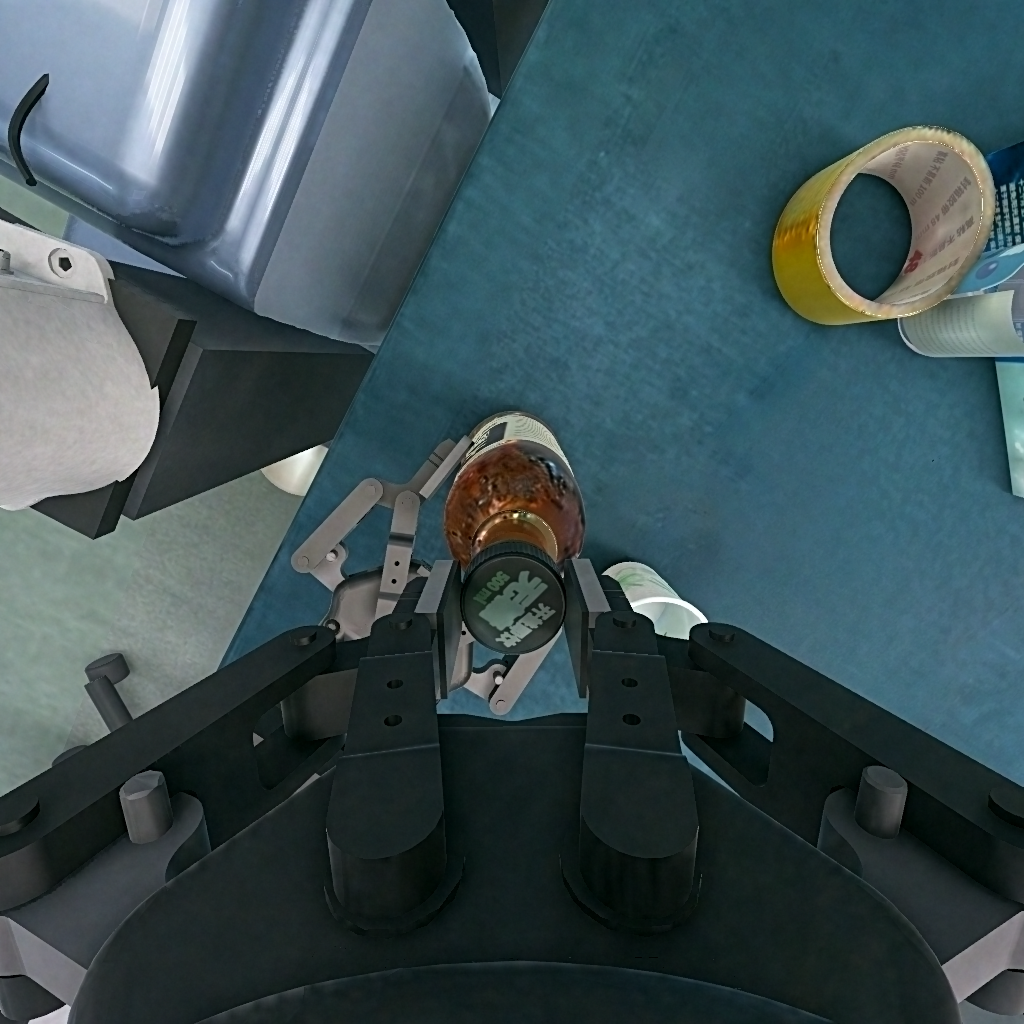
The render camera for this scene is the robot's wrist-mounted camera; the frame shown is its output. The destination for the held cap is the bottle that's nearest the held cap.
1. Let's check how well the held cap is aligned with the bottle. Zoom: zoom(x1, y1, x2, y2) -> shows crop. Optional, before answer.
zoom(430, 480, 620, 670)
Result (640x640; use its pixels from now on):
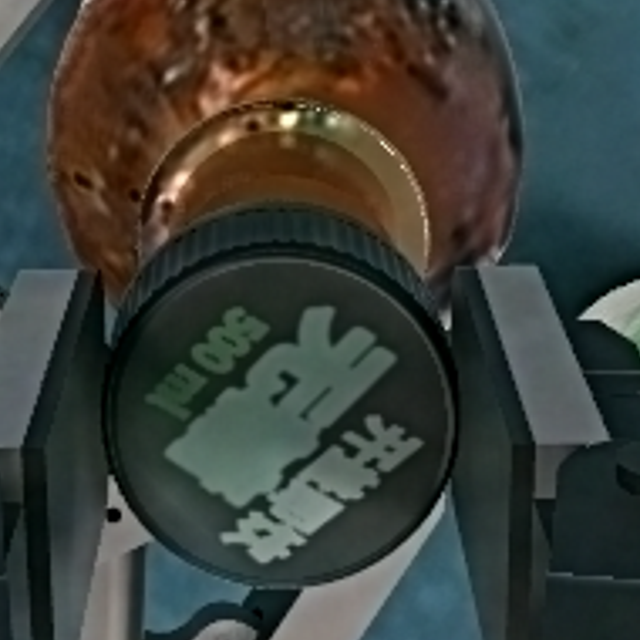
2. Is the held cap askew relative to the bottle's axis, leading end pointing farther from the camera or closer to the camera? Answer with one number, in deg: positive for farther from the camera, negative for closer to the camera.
7
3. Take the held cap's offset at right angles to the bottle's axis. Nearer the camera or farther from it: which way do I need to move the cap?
Farther from it.
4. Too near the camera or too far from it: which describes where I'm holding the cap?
Too near the camera.
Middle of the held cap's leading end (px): (277, 363)
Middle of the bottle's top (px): (283, 289)
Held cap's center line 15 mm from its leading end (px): (277, 416)
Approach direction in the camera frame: [0.03, -0.27, 0.96]
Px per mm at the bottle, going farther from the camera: 8.9
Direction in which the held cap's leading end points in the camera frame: [0.00, -0.16, 0.99]
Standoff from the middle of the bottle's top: 24.8 mm
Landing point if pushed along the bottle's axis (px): (284, 267)
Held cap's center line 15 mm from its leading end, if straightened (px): (272, 436)
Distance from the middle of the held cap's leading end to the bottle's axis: 2.5 mm
